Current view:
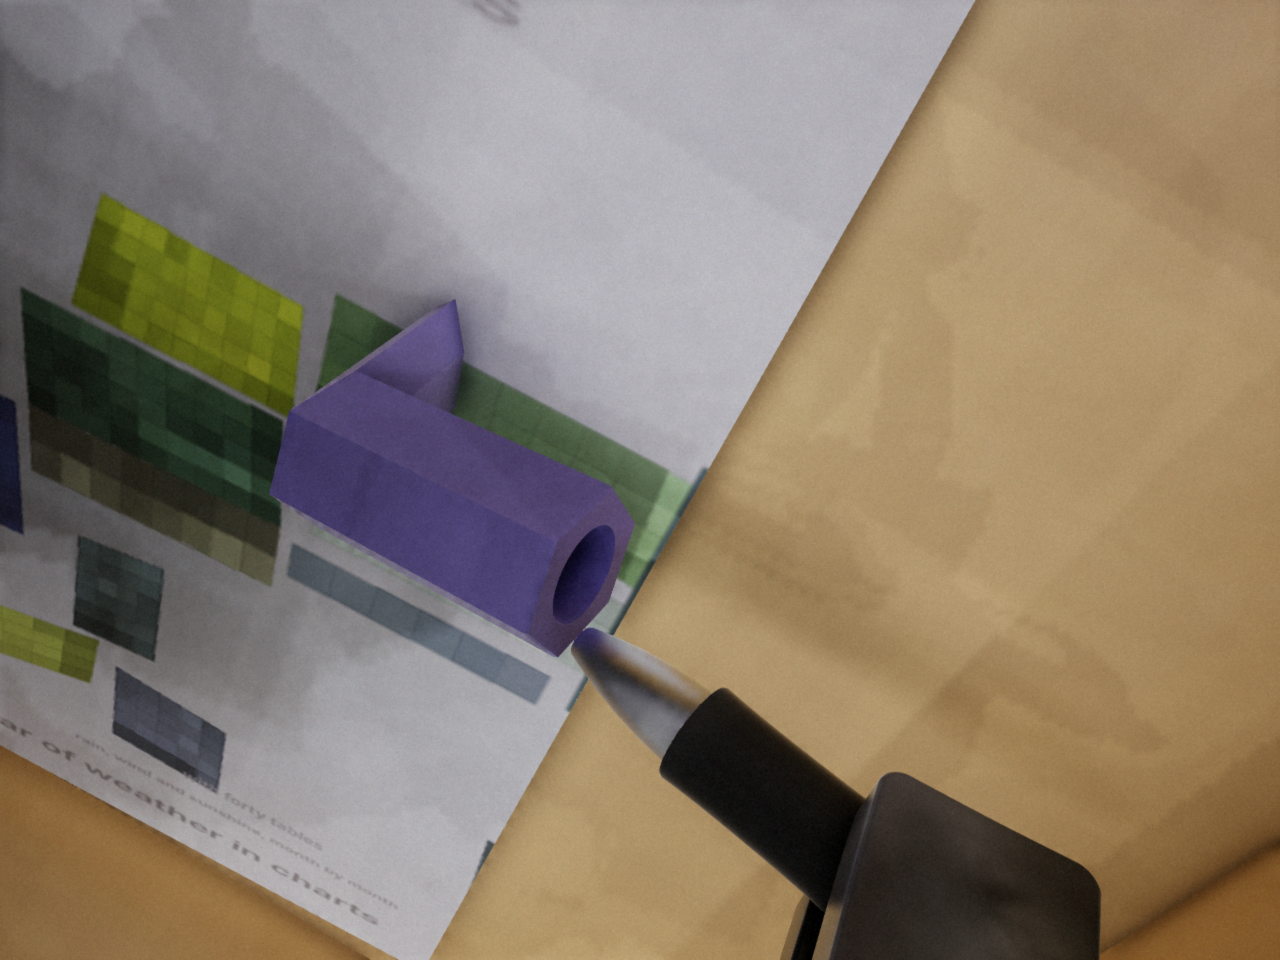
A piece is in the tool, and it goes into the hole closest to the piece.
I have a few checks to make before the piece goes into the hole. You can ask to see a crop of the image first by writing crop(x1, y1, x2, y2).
crop(370, 370, 910, 910)
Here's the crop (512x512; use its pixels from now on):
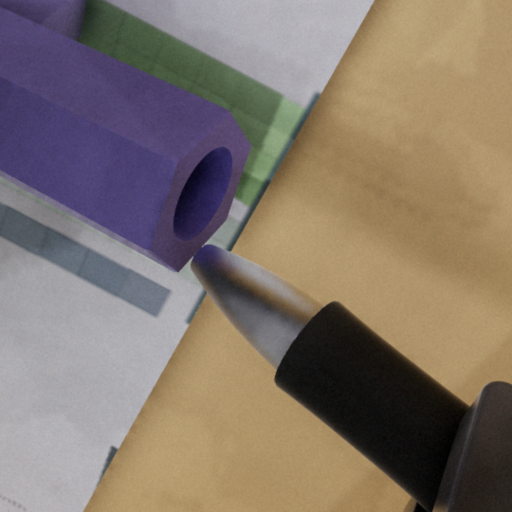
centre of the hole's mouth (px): (203, 194)
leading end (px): (199, 255)
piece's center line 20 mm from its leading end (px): (327, 358)
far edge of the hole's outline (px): (220, 204)
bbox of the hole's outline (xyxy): [173, 147, 232, 241]
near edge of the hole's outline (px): (185, 183)
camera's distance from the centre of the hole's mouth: 11.3 cm
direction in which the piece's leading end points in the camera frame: [-0.75, -0.52, 0.40]
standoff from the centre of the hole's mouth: 3.3 mm
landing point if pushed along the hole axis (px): (177, 243)

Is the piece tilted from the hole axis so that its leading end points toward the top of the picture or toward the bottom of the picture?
up

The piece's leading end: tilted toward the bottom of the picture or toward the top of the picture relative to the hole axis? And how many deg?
10° up

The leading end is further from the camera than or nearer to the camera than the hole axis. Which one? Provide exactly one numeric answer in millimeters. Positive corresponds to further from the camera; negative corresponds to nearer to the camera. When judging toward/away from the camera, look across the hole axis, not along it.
-0.3
